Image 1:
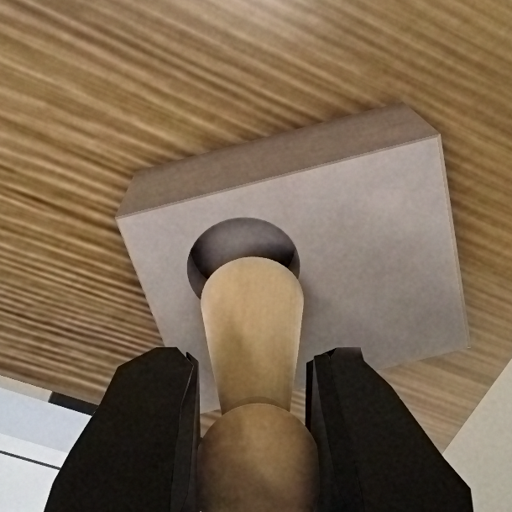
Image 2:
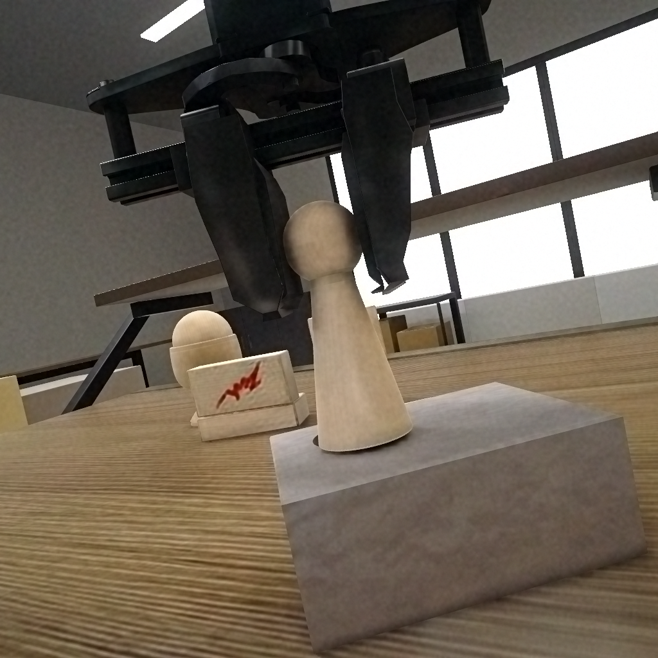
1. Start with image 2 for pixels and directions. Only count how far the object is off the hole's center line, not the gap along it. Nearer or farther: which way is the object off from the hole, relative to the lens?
Nearer
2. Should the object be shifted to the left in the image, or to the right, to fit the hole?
It should be shifted to the left.
